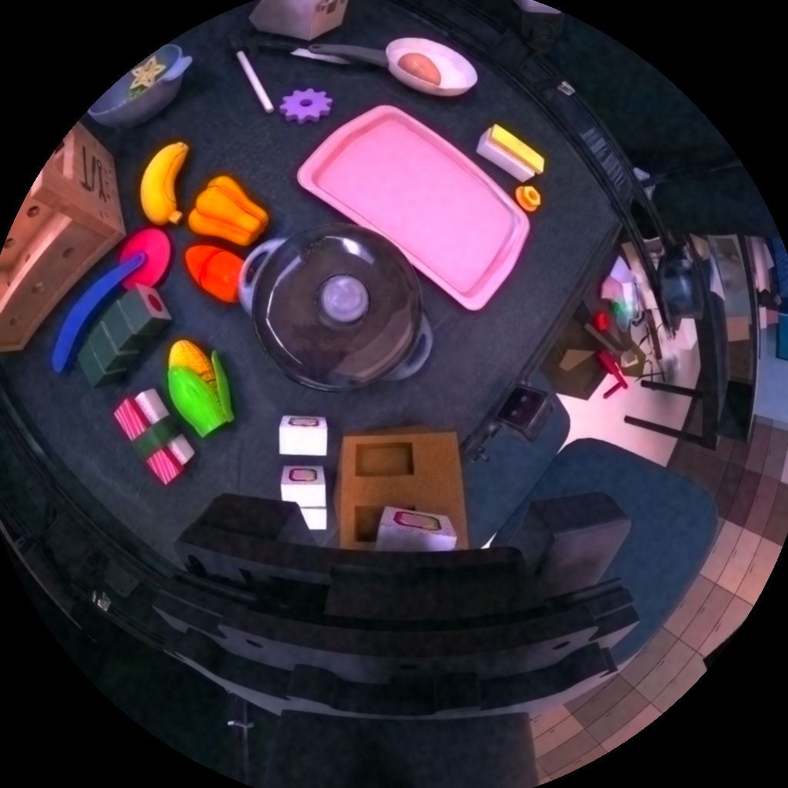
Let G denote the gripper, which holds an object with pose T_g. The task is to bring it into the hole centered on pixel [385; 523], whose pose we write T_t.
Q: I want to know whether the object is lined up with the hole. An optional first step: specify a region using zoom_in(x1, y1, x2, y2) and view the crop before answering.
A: zoom_in(300, 440, 480, 620)
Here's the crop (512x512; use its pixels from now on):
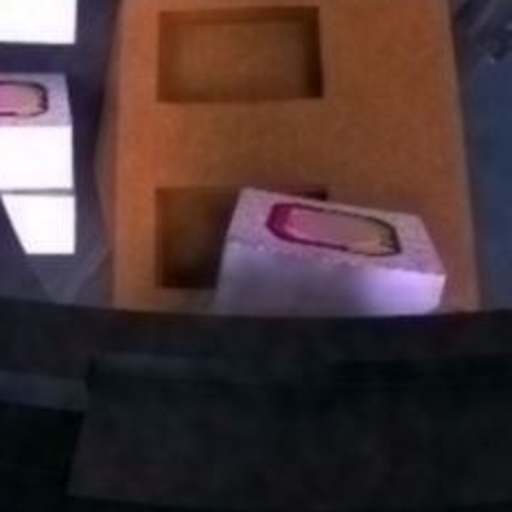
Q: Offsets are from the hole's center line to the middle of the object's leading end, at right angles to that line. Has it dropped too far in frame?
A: Yes
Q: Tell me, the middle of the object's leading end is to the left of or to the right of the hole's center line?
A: Right
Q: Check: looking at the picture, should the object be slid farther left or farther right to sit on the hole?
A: Farther left
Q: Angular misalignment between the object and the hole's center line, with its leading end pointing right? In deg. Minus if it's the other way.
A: 1
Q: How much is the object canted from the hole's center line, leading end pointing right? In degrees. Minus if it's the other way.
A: 1
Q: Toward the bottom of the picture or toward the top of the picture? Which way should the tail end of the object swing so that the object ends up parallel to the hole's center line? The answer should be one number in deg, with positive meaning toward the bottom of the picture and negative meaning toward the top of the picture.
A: -24
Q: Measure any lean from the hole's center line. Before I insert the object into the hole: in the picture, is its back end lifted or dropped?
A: Dropped
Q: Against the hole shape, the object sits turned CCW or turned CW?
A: CW
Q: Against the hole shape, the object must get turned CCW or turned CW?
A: CCW
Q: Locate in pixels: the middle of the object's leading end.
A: (321, 249)
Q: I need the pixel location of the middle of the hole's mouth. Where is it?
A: (242, 236)
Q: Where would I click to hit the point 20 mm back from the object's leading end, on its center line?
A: (322, 283)
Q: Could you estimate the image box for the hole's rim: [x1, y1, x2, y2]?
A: [154, 181, 334, 289]
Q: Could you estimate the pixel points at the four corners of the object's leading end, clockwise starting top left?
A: (242, 187), (419, 215), (398, 307), (225, 279)
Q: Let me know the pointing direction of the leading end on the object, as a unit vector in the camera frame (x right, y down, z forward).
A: [0.05, 0.14, 0.99]
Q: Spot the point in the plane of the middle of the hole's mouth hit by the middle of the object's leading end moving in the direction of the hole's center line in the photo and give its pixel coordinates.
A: (320, 253)
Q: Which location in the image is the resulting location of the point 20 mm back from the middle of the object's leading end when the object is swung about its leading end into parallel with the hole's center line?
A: (325, 240)
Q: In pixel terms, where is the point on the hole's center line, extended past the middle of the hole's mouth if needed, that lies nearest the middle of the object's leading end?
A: (239, 232)
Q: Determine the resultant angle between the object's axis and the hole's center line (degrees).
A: 24°
